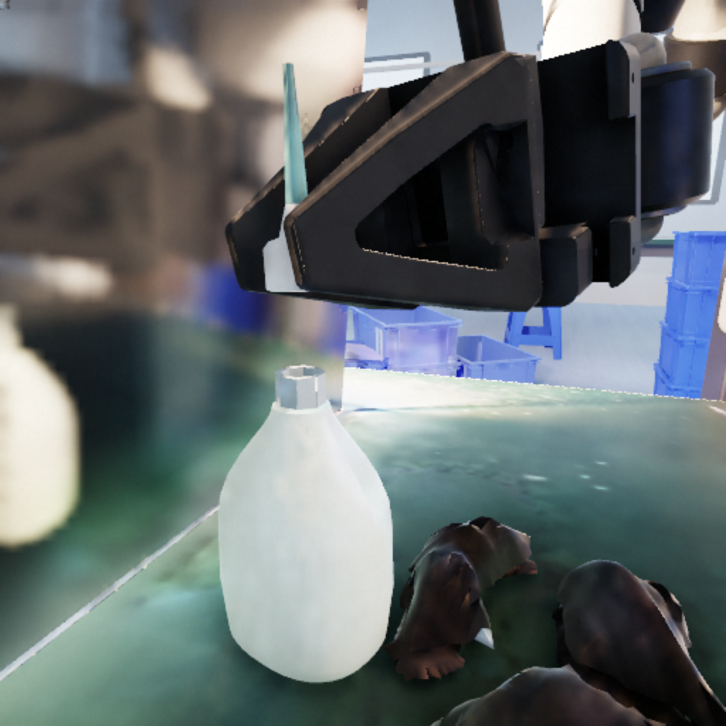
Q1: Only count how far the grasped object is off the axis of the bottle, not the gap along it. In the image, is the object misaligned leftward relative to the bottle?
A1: No
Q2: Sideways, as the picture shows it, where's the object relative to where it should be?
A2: Too far right
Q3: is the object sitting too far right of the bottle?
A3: yes
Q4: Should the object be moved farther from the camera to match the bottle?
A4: Yes
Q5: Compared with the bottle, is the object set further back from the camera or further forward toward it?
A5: Further forward
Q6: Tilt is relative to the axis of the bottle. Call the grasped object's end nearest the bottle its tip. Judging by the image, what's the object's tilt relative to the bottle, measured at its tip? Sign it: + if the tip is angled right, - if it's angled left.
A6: 2°
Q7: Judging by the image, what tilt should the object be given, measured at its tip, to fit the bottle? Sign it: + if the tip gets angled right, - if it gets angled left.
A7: -2°
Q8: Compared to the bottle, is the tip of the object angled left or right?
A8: Right.
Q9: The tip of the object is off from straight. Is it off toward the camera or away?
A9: toward
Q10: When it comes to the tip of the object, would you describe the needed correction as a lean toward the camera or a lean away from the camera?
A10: Away
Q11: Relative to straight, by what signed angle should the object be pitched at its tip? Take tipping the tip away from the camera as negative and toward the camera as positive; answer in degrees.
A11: -3°
